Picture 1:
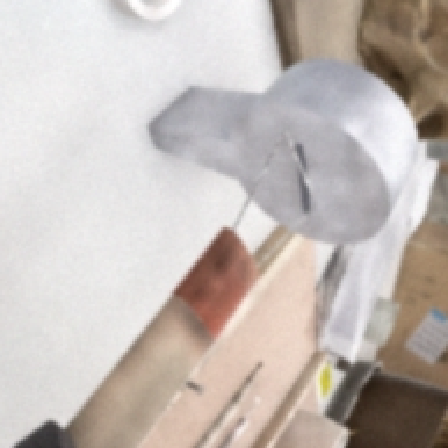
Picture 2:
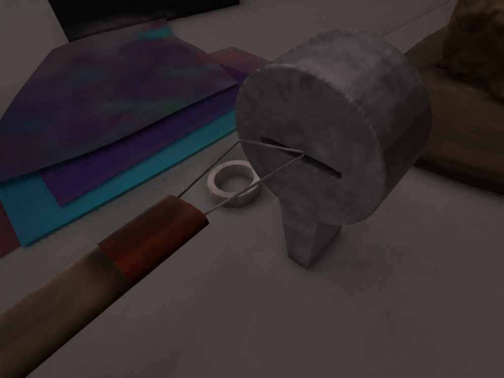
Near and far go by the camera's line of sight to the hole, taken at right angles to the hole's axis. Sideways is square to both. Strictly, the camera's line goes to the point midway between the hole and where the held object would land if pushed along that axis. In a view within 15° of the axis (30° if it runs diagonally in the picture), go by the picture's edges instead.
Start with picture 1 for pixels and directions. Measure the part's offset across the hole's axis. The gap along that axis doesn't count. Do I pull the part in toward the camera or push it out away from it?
Push it out away from the camera, 12 mm.
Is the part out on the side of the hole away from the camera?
No
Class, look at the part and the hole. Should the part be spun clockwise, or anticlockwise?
clockwise
